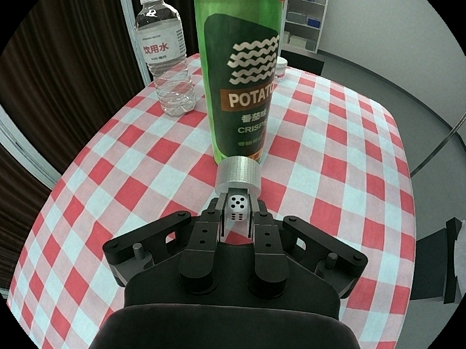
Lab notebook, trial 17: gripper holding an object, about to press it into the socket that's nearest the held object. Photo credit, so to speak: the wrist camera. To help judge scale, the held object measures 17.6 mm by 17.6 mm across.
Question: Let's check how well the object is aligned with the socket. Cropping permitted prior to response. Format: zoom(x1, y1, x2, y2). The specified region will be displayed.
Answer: zoom(160, 160, 260, 260)
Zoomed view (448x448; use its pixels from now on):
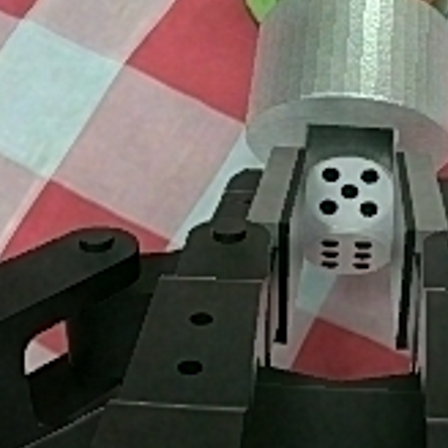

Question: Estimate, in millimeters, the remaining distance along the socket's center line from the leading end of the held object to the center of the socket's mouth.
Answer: 6.3 mm

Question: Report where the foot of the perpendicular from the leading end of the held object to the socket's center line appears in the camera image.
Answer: (347, 175)

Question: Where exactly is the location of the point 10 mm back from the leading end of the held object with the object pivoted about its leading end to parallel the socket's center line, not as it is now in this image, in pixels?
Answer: (347, 225)

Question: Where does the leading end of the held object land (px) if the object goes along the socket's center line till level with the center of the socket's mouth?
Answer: (352, 151)

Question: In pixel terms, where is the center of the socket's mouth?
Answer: (349, 148)

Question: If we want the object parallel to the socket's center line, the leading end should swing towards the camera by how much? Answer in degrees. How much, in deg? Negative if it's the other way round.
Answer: 10.0

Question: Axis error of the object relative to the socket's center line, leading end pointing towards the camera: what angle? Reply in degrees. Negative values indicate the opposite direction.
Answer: -10.0

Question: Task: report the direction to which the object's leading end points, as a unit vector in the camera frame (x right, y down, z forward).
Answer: [0.06, -0.74, 0.67]

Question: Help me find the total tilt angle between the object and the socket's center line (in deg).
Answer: 10.1
